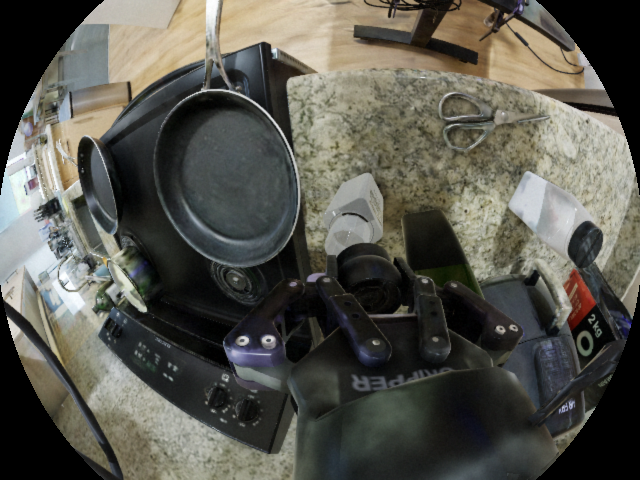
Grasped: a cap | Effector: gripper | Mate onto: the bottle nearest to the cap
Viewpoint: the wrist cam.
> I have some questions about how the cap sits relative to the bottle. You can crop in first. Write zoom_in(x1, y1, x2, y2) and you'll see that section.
zoom_in(300, 210, 430, 340)
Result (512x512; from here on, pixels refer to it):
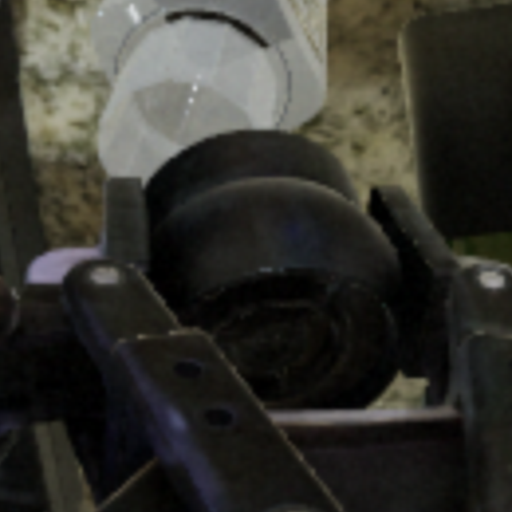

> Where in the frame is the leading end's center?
(245, 223)

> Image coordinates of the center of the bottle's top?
(180, 151)

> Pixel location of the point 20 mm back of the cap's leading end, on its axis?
(260, 291)

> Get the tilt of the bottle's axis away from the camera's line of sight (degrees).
34°

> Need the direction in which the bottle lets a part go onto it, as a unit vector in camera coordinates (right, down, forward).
[0.26, -0.50, 0.82]

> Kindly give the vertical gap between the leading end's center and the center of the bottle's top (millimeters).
29 mm

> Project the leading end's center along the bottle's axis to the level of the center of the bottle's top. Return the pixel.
(258, 147)

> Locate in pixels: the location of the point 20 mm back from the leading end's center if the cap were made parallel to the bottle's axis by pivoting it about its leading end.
(234, 288)

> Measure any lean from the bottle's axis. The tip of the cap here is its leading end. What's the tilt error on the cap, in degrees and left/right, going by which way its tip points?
14° left

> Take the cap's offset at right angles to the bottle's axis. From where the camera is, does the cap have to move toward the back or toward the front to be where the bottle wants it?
back

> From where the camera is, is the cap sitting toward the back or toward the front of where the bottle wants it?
front
